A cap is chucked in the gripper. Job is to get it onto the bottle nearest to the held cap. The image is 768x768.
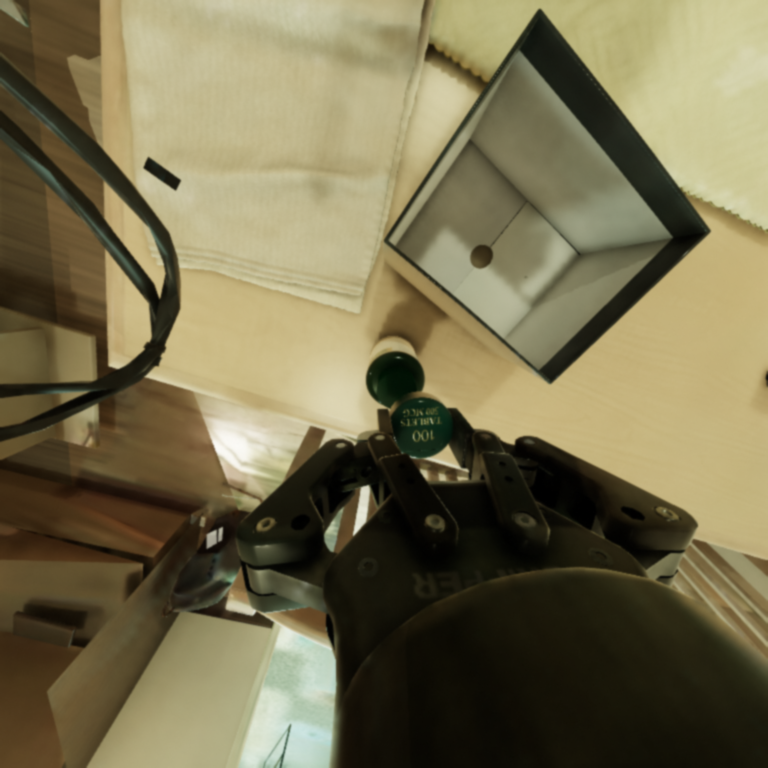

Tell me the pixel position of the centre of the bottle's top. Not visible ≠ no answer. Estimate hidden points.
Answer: [396, 391]
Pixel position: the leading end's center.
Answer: [417, 420]
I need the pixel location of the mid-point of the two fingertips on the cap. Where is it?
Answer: [416, 421]
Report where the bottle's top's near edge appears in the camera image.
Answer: [392, 372]
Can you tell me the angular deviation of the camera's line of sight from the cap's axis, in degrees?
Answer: 23.8
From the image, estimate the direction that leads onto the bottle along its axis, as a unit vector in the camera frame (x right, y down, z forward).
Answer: [0.00, -0.35, 0.94]
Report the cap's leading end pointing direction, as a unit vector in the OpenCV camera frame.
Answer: [-0.02, -0.25, 0.97]
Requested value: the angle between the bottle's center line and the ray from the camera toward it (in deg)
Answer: 22.1
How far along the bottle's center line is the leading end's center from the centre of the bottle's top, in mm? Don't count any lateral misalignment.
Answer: 32.2 mm
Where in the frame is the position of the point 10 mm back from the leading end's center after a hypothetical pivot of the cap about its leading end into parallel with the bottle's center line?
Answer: [419, 428]
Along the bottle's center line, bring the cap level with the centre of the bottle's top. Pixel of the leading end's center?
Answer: [412, 400]
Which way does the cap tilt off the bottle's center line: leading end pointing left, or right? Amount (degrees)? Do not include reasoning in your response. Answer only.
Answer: 2.3 degrees left
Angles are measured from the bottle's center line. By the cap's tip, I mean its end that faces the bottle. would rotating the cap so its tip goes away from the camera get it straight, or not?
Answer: no
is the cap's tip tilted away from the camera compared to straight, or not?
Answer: yes
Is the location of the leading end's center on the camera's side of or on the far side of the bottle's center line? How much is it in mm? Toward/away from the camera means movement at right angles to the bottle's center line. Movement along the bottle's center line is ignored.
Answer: 9.6 mm to the far side
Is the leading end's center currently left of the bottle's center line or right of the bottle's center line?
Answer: right
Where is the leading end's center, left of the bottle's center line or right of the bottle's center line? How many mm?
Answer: 10.5 mm right
